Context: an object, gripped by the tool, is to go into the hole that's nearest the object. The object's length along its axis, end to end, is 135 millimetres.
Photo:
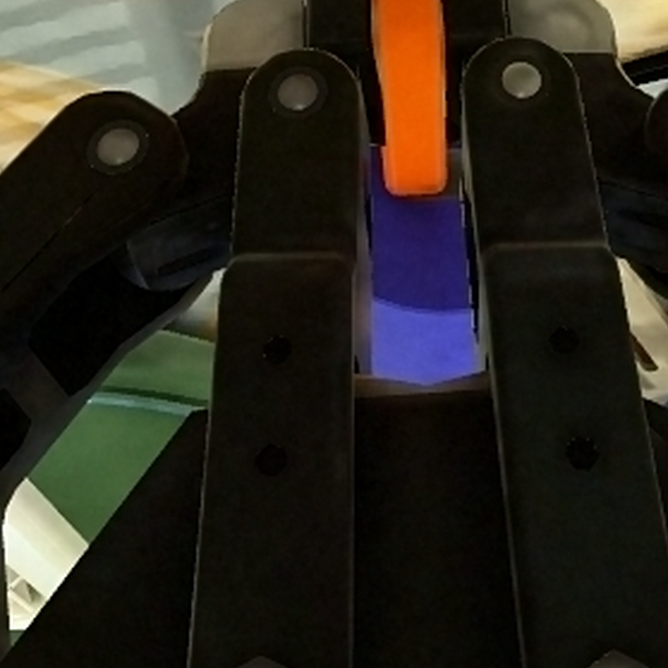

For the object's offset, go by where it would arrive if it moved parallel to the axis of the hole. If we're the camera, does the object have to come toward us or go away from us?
away from us
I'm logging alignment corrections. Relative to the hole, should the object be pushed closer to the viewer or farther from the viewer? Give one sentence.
It should be pushed farther from the viewer.
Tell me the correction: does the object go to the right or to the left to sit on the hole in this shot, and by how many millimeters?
To the right, 4.6 millimeters
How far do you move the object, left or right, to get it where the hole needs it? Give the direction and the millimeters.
4.6 mm right
